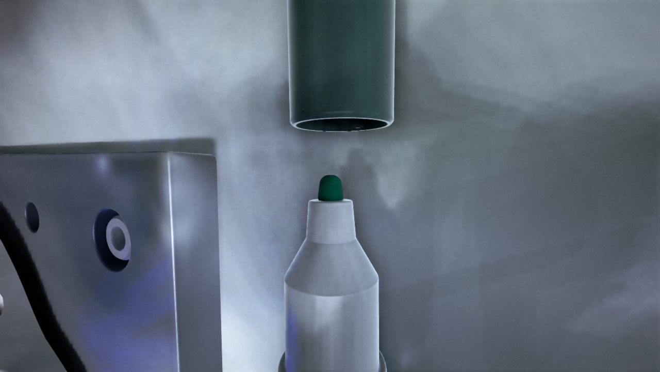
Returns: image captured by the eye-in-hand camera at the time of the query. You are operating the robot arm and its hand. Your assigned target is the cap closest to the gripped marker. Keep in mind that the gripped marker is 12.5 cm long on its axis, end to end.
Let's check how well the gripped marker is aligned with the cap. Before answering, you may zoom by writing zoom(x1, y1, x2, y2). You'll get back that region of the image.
zoom(240, 60, 500, 320)
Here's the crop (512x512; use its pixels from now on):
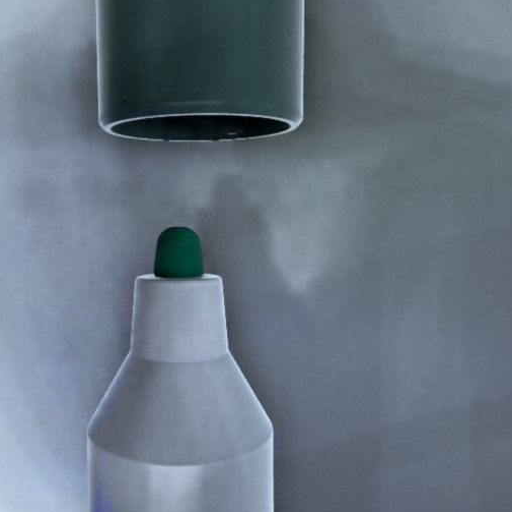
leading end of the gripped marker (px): (178, 226)
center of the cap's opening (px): (199, 129)
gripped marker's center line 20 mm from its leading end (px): (180, 470)
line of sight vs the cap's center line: 82°
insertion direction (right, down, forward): [-0.01, -1.00, -0.10]
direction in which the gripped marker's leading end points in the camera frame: [-0.01, -1.00, -0.02]
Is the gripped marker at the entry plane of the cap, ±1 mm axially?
no
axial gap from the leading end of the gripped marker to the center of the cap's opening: 8 mm
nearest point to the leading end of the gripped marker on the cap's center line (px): (200, 224)
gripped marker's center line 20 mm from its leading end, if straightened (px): (180, 462)
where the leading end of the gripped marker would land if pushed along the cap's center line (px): (177, 124)
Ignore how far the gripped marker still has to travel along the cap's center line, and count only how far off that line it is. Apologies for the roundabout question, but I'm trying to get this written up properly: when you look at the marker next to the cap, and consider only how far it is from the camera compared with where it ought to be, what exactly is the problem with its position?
It's too close to the camera
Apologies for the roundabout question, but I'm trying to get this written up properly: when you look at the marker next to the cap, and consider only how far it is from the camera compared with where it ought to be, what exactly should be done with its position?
Move it farther from the camera
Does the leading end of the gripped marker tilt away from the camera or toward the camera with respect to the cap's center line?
away
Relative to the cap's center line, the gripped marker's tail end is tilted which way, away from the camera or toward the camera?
toward
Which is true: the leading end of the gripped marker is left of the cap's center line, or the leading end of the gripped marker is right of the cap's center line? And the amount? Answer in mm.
left, 2 mm
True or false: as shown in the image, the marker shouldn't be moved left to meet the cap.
True
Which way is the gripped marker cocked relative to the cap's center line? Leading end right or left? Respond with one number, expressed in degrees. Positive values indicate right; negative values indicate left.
0
